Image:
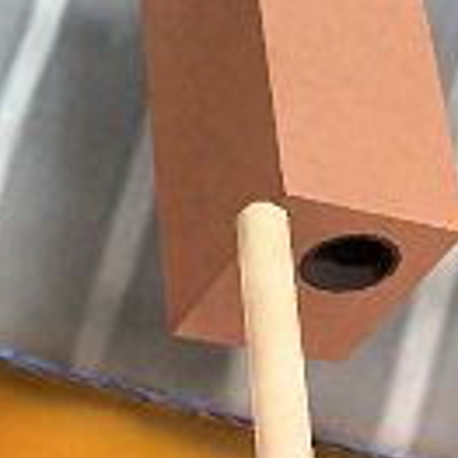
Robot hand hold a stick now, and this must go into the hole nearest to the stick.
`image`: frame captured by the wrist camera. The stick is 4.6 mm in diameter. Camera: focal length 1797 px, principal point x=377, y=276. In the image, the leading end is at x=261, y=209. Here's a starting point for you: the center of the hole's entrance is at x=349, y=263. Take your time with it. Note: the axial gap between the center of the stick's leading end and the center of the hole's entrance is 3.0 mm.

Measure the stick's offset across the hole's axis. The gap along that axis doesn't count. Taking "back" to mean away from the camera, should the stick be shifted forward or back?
back
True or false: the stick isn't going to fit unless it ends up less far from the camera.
False
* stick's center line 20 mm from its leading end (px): x=279, y=400
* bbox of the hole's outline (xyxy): [305, 238, 393, 288]
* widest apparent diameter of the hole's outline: 89 px
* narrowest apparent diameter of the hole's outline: 48 px
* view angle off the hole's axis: 57°
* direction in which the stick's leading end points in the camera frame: [-0.11, -0.83, 0.55]
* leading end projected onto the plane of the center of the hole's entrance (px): x=257, y=183
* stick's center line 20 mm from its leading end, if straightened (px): x=284, y=401
